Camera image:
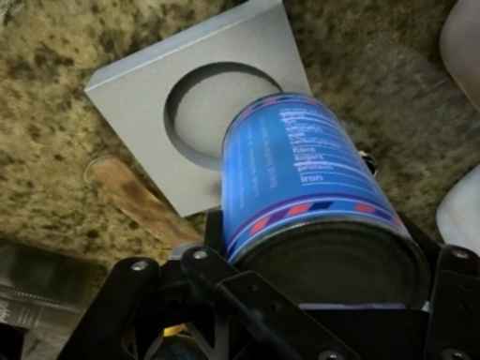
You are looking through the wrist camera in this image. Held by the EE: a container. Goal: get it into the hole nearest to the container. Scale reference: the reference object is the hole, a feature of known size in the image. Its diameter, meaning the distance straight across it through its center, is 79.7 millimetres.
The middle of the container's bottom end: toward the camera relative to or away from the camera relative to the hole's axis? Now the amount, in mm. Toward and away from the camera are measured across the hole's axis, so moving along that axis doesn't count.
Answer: Away, 12.5 mm
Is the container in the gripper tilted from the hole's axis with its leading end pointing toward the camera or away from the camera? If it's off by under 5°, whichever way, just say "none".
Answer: Away
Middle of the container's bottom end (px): [283, 151]
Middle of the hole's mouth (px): [227, 122]
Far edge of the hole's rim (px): [234, 171]
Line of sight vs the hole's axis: 32.0°
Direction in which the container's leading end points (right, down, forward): [-0.03, -0.54, 0.84]
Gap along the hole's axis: 19.3 mm
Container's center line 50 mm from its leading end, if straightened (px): [294, 210]
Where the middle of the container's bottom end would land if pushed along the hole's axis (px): [280, 133]
